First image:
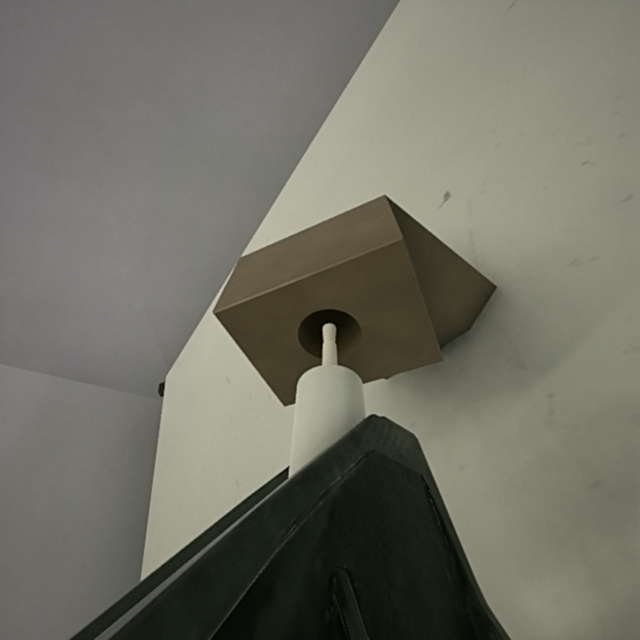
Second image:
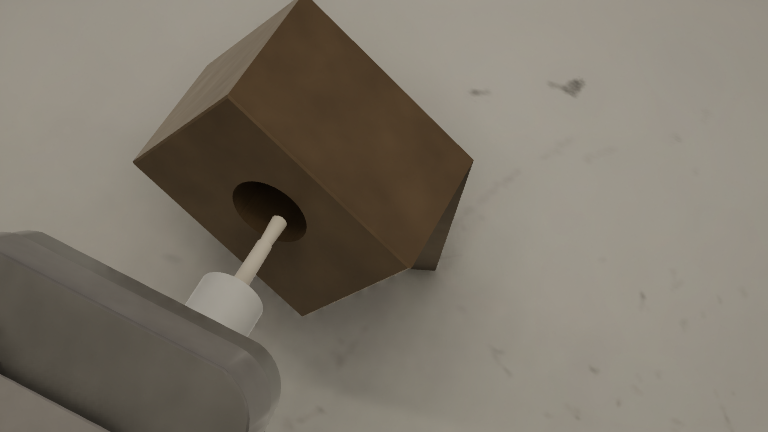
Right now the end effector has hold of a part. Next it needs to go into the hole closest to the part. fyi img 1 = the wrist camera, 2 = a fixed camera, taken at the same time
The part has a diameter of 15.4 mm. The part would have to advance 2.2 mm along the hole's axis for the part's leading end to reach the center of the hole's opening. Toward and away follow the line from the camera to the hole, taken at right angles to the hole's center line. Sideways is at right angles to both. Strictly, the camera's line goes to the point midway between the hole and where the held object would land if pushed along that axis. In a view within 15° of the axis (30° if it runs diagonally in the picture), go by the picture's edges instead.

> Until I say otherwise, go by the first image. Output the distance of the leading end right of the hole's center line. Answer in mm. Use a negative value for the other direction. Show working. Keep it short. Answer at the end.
Leading end at (329, 326), hole at (329, 335)
Gap along the axis ≈ 2.2 mm
Pushed straight in, it lands at (329, 322)
Its miss has a component of 0.5 px left
Scale that way ≈ 3.31 px/mm
Offset = 0.5 / 3.31 = 0.2 mm
Answer: -0.2
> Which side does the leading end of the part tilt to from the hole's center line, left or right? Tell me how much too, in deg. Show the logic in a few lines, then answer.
Leading end at (329, 326)
30 mm back along its center line: (330, 406)
If it were straight, that would be at (328, 407)
The difference has a component of 2.3 px right
At about 4.51 px/mm, that's 2.3 / 4.51 = 0.5 mm
Its back end leans asin(0.5 / 30) = 1° that way, so its leading end points left
Answer: 1° left
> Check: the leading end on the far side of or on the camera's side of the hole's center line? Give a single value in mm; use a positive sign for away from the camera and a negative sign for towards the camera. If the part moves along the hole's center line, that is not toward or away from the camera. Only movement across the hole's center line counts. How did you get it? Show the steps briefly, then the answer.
The first image: leading end at (329, 326), hole at (329, 335)
The second image: leading end at (281, 218), hole at (269, 212)
Let g be the gap along the axis, d the offset away from the first image's camera, and s the offset to the right in the first image
s ≈ -0.1 mm
In the first image it looks -2.6 mm out along the axis: 0.62 g + 0.79 d = -2.6
In the second image it looks 3.1 mm across the axis (right is positive): -0.64 d + 0.77 s = 3.1
Solving: g = 2.1 mm, d = -5.0 mm
Answer: -5.0
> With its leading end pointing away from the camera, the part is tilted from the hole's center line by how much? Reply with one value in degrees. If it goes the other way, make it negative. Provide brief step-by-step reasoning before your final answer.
Leading end at (329, 326)
30 mm back along its center line: (330, 406)
If it were straight, that would be at (328, 407)
The difference has a component of 0.7 px towards the camera
At about 3.0 px/mm, that's 0.7 / 3.0 = 0.2 mm
Its back end leans asin(0.2 / 30) = 0° that way
Answer: 0
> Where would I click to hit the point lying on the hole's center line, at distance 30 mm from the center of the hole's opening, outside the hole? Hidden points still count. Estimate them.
(328, 414)
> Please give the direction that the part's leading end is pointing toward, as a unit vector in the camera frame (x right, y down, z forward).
[0.01, -0.57, 0.82]
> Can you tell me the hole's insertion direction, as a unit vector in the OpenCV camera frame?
[0.03, -0.58, 0.81]
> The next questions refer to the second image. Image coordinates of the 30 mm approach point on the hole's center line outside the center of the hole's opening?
(207, 304)
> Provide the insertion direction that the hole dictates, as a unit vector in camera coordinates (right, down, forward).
[0.42, -0.69, 0.59]
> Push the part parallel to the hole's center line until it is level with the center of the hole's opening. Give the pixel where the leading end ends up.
(285, 211)
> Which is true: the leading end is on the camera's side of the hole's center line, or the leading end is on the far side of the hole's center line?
camera's side
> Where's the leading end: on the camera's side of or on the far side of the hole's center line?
camera's side
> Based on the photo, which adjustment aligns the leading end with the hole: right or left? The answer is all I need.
left
